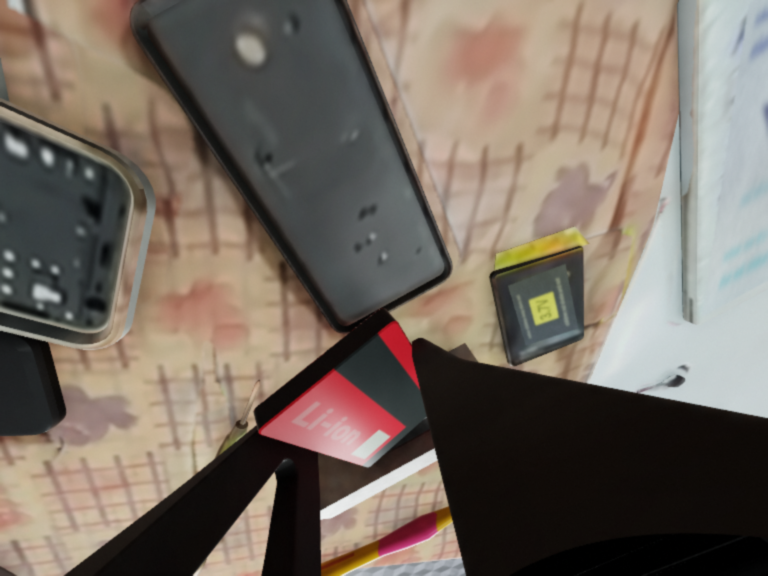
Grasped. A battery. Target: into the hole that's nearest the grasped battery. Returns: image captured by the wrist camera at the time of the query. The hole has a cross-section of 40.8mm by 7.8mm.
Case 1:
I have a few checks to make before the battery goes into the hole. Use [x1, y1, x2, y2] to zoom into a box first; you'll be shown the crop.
[230, 290, 480, 540]
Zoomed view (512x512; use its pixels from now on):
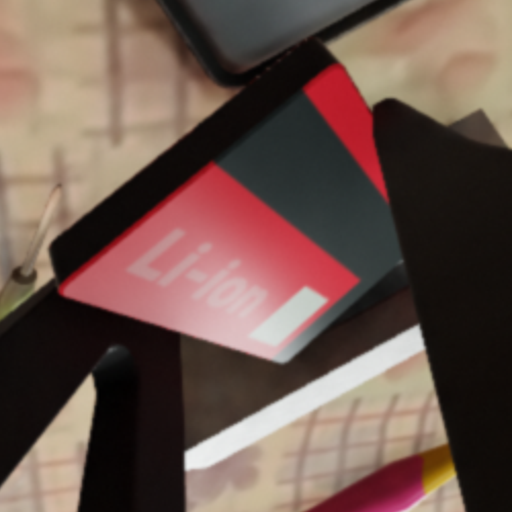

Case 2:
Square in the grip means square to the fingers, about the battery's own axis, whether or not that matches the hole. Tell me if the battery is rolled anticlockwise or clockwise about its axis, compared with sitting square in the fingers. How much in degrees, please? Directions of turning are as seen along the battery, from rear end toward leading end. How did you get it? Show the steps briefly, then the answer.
Across its leading end, its midline runs from (276,350) to (430,214)
Square in the fingers, that would run from (265,321) to (446,239)
So it's rolled about 17° anticlockwise
Answer: 17 degrees anticlockwise

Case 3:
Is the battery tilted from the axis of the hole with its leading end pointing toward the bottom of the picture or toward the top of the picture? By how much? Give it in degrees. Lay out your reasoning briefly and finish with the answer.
Leading end at (355,280)
50 mm back along its center line: (245,194)
If it were straight, that would be at (251,208)
The difference has a component of 14.3 px toward the top of the picture
At about 7.93 px/mm, that's 14.3 / 7.93 = 1.8 mm
Its rear end leans asin(1.8 / 50) = 2° that way, so its leading end points toward the bottom of the picture
Answer: 2 degrees down

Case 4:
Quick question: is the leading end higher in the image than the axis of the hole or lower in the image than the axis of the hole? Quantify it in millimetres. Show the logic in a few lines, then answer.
Leading end at (355,280), hole at (377,277)
Gap along the axis ≈ 7.8 mm
Pushed straight in, it lands at (365,287)
Its miss has a component of 9.2 px toward the bottom of the picture
Scale that way ≈ 5.4 px/mm
Offset = 9.2 / 5.4 = 1.7 mm
Answer: 1.7 mm lower

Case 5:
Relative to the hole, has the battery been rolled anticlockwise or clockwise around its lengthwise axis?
anticlockwise

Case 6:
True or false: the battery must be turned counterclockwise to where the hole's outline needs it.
False
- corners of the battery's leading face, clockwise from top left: (268,335), (421,202), (441,226), (284,365)
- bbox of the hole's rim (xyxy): [283, 212, 475, 345]
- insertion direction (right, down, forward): [0.32, 0.56, 0.76]
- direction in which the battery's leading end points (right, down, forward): [0.34, 0.59, 0.74]
